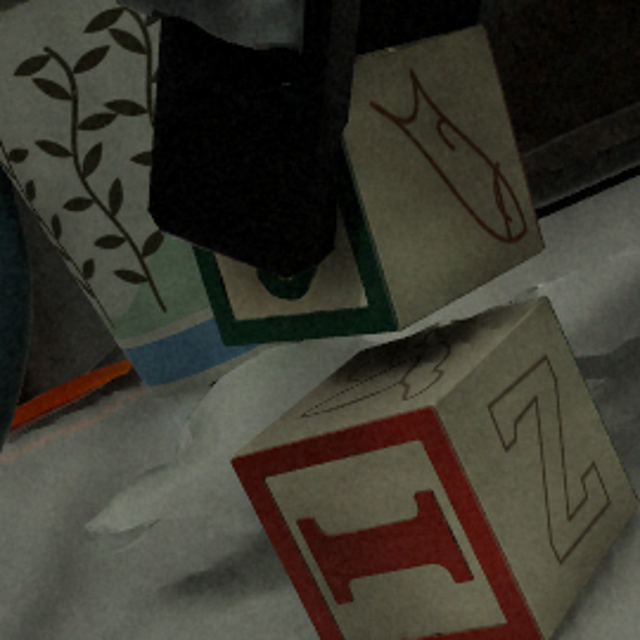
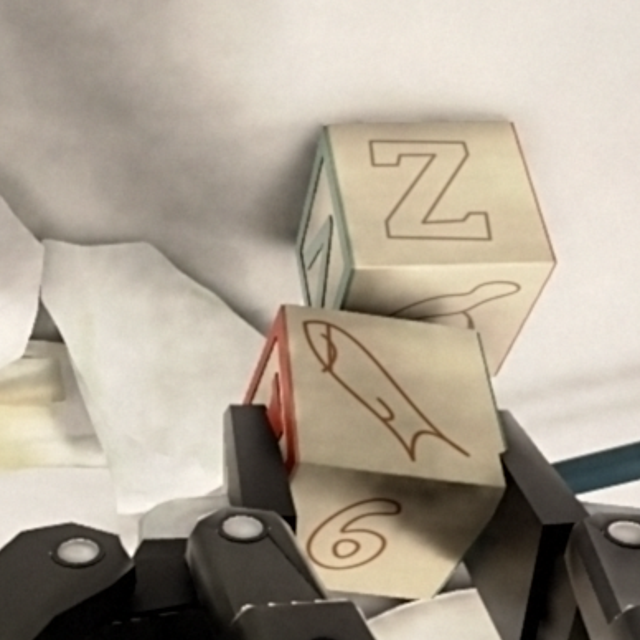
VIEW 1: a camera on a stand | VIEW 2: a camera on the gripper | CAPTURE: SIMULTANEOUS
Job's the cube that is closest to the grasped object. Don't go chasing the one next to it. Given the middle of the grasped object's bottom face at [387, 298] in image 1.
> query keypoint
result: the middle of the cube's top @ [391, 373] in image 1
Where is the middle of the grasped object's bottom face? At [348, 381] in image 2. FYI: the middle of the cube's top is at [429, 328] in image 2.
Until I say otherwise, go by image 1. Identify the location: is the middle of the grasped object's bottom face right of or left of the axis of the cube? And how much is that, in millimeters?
3 mm right
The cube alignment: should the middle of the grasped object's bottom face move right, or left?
Left
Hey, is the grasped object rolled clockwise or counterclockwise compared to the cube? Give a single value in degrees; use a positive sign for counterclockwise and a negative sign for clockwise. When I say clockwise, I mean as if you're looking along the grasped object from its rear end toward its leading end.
-8.5
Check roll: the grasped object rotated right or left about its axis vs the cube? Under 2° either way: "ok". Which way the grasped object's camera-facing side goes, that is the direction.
Left
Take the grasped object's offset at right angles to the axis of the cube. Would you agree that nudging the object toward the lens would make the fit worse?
No
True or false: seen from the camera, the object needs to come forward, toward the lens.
True
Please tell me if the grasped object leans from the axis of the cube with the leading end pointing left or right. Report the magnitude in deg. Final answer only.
8.6° left
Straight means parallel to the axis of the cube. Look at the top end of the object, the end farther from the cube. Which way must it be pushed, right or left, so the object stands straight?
Left
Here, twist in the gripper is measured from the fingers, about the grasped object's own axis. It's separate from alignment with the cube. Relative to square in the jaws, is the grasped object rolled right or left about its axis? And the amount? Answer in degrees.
9.7° left
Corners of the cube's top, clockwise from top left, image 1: [225, 459], [360, 348], [549, 291], [431, 405]
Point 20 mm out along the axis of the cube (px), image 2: [454, 437]
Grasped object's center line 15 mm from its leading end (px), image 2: [359, 456]
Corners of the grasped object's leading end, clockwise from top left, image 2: [281, 301], [479, 329], [406, 451], [231, 429]
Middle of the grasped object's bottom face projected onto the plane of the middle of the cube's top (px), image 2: [343, 351]
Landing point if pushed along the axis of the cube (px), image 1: [407, 340]
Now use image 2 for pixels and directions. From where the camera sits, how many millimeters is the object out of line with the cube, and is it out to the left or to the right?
14 mm, to the left
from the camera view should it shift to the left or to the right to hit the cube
to the right
